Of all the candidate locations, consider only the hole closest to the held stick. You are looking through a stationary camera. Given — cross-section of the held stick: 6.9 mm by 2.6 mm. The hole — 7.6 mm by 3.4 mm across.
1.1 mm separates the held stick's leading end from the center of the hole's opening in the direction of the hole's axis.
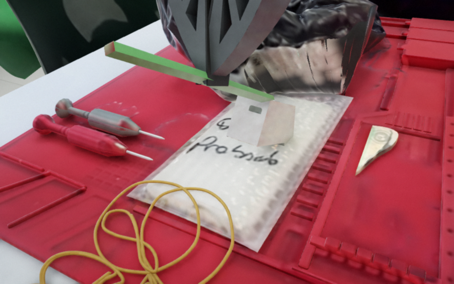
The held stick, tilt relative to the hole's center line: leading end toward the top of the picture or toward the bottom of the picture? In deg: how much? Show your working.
Leading end at (268, 98)
50 mm back along its center line: (234, 87)
If it were straight, that would be at (232, 89)
The difference has a component of 1.9 px toward the top of the picture
At about 2.43 px/mm, that's 1.9 / 2.43 = 0.8 mm
Its back end leans asin(0.8 / 50) = 1° that way, so its leading end points toward the bottom of the picture
Answer: down, 1 deg
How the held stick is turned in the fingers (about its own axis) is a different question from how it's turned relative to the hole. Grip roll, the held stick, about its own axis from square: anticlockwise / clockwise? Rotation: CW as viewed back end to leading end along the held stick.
anticlockwise
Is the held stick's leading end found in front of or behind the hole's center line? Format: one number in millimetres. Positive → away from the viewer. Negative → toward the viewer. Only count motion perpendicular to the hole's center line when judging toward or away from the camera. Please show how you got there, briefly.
Leading end at (268, 98), hole at (255, 109)
Gap along the axis ≈ 1.1 mm
Pushed straight in, it lands at (269, 99)
Its miss has a component of 11.4 px toward the viewer
Scale that way ≈ 1.71 px/mm
Offset = 11.4 / 1.71 = 6.7 mm
Answer: -6.7
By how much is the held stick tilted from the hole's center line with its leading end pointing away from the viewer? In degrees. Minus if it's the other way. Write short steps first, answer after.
If it were straight, the held stick would be seen about 18° from end-on
It's seen about 17° from end-on
Its back end leans 18 - 17 = 1° toward the viewer, so its leading end points away from the viewer
Answer: 1
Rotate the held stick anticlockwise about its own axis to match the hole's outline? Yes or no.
no
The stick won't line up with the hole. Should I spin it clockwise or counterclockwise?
Spin it 28° clockwise.
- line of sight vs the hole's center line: 20 deg
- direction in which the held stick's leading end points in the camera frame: [0.39, -0.02, 0.92]
